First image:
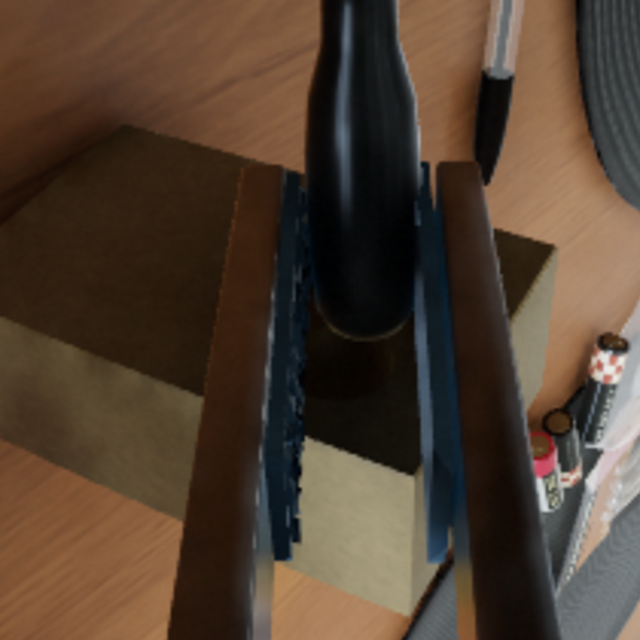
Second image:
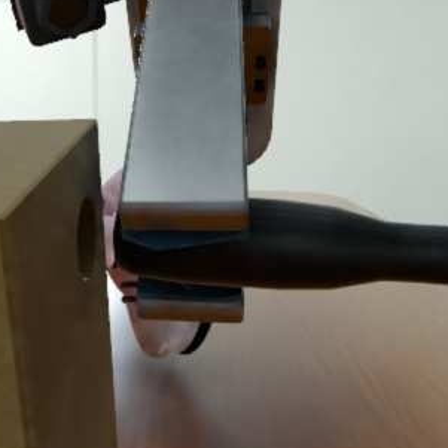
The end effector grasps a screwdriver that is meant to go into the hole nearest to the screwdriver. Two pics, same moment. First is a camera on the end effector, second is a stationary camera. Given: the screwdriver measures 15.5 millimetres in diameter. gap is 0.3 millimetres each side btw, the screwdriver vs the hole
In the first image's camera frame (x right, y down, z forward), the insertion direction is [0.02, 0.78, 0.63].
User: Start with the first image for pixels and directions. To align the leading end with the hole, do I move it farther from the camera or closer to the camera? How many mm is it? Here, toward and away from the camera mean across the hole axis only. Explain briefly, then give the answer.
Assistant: The first image: leading end at (366, 320), hole at (338, 361)
The second image: leading end at (113, 233), hole at (87, 237)
Let g be the gap along the axis, d the offset away from the first image's camera, and s the offset to the right in the first image
s ≈ 4.1 mm
In the first image it looks 5.8 mm out along the axis: 0.73 g + 0.69 d - 0.01 s = 5.8
In the second image it looks 4.8 mm out along the axis: 0.97 g - 0.14 d - 0.18 s = 4.8
Solving: g = 6.0 mm, d = 2.1 mm
=> 2.1 mm closer
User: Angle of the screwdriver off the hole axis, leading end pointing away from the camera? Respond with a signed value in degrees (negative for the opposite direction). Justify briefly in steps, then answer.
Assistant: Leading end at (366, 320)
30 mm back along its center line: (362, 140)
If it were straight, that would be at (364, 146)
The difference has a component of 5.8 px farther from the camera
At about 4.19 px/mm, that's 5.8 / 4.19 = 1.4 mm
Its rear end leans asin(1.4 / 30) = 3° that way, so its leading end points closer to the camera
=> -3
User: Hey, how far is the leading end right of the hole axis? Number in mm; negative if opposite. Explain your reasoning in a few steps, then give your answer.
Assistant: Leading end at (366, 320), hole at (338, 361)
Gap along the axis ≈ 6.0 mm
Pushed straight in, it lands at (366, 350)
Its miss has a component of 27.9 px right
Scale that way ≈ 6.8 px/mm
Offset = 27.9 / 6.8 = 4.1 mm
=> 4.1
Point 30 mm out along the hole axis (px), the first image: (333, 194)
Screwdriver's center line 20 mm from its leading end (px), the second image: (227, 240)
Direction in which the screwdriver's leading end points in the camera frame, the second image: [-0.96, -0.05, 0.27]
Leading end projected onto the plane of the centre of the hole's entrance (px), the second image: (81, 232)
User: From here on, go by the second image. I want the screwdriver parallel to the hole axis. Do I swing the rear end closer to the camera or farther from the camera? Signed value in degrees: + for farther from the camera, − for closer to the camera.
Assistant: 1
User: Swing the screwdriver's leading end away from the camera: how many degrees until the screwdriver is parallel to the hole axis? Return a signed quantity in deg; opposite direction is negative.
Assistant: -1
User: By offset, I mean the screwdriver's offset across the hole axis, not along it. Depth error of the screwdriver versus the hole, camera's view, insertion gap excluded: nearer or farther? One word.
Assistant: nearer
